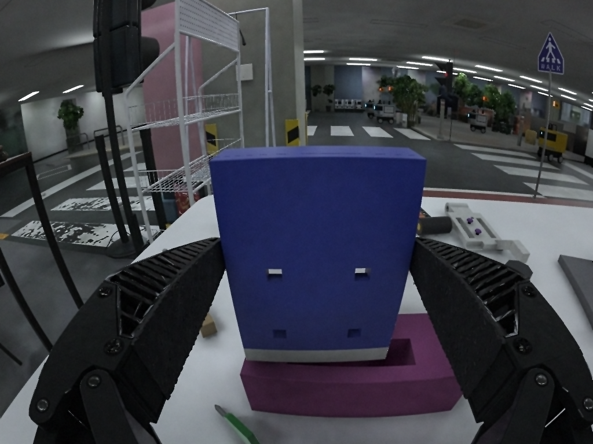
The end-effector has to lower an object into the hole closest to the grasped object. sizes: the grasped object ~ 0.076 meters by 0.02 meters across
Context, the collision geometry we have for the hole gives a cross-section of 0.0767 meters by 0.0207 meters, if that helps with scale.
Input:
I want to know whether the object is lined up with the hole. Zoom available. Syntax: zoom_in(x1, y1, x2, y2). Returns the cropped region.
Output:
zoom_in(140, 100, 450, 410)
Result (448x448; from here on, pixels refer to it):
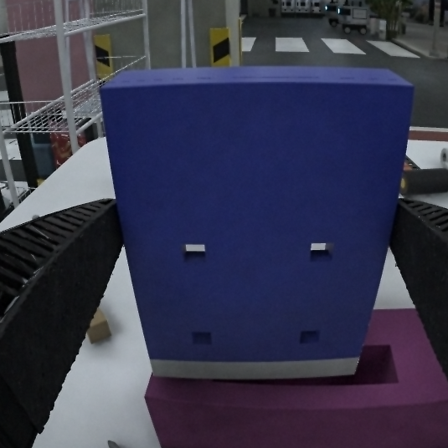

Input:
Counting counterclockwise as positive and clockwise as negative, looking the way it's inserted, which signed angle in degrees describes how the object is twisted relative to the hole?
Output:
4.4°

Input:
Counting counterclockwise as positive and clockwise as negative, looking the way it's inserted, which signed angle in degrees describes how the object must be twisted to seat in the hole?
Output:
-4.4°

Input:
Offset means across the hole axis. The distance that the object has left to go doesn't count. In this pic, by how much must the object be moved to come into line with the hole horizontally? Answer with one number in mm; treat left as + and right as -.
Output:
-18.7 mm

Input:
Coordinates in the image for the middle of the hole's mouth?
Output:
x=301, y=365

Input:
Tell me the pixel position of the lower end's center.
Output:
x=254, y=359

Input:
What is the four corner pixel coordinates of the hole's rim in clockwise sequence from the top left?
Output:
x=209, y=341, x=390, y=344, x=398, y=383, x=201, y=380

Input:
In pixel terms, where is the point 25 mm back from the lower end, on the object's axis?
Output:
x=255, y=315

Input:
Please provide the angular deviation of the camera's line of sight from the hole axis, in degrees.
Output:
38.3

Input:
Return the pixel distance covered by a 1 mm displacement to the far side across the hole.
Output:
1.9

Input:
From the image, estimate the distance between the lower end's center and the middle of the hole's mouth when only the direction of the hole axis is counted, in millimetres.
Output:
4.2

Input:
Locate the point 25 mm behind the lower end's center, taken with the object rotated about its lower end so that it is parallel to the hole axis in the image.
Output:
x=255, y=315

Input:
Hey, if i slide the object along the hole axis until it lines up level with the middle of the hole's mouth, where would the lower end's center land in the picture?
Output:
x=254, y=365
